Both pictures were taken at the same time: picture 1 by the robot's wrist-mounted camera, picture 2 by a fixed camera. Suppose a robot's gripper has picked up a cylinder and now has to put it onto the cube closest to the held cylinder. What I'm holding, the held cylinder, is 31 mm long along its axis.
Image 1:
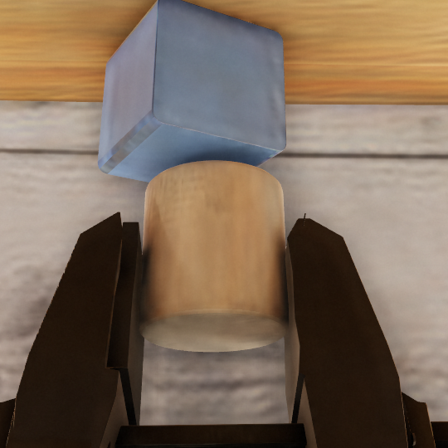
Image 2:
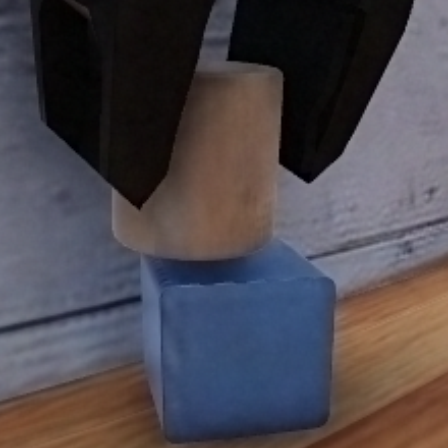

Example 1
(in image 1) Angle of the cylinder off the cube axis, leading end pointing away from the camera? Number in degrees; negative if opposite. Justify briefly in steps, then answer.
If it were straight, the cylinder would be seen about 69° from end-on
It's seen about 64° from end-on
Its rear end leans 69 - 64 = 5° closer to the camera, so its leading end points farther from the camera
So: 5

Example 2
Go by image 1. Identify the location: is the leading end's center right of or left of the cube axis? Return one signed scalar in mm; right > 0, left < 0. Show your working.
Leading end at (214, 189), cube at (189, 163)
Gap along the axis ≈ 4.3 mm
Pushed straight on, it lands at (214, 171)
Its miss has a component of 25.5 px right
Scale that way ≈ 4.75 px/mm
Offset = 25.5 / 4.75 = 5.4 mm
So: 5.4

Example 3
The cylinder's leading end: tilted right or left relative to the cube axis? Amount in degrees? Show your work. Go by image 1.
Leading end at (214, 189)
30 mm back along its center line: (214, 331)
If it were straight, that would be at (212, 334)
The difference has a component of 2.0 px right
At about 5.2 px/mm, that's 2.0 / 5.2 = 0.4 mm
Its rear end leans asin(0.4 / 30) = 1° that way, so its leading end points left
So: left, 1°

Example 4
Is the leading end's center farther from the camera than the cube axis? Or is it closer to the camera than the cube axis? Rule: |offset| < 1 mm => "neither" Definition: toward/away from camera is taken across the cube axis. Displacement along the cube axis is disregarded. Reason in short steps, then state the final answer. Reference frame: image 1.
Image 1: leading end at (214, 189), cube at (189, 163)
Image 2: leading end at (192, 236), cube at (230, 258)
Let g be the gap along the axis, d the offset away from image 1's camera, and s the offset to the right in image 1
s ≈ 5.4 mm
In image 1 it looks 5.5 mm out along the axis: 0.92 g + 0.39 d - 0.01 s = 5.5
In image 2 it looks -6.8 mm across the axis (right is positive): -0.64 d - 0.77 s = -6.8
Solving: g = 4.3 mm, d = 4.1 mm
So: farther

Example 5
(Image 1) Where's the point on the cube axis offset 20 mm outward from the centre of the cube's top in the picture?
(186, 256)

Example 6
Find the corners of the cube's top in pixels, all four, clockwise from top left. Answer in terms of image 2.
(141, 243), (284, 236), (335, 275), (160, 287)

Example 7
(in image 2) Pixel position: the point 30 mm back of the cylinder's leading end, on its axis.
(199, 68)

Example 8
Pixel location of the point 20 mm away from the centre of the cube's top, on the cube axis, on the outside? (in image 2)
(231, 148)

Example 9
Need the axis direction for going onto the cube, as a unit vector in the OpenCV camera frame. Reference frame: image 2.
[0.00, 0.98, 0.21]

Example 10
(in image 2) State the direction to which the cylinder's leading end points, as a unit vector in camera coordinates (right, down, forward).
[-0.05, 0.96, 0.28]

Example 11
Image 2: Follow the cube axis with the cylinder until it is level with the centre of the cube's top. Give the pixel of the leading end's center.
(193, 258)
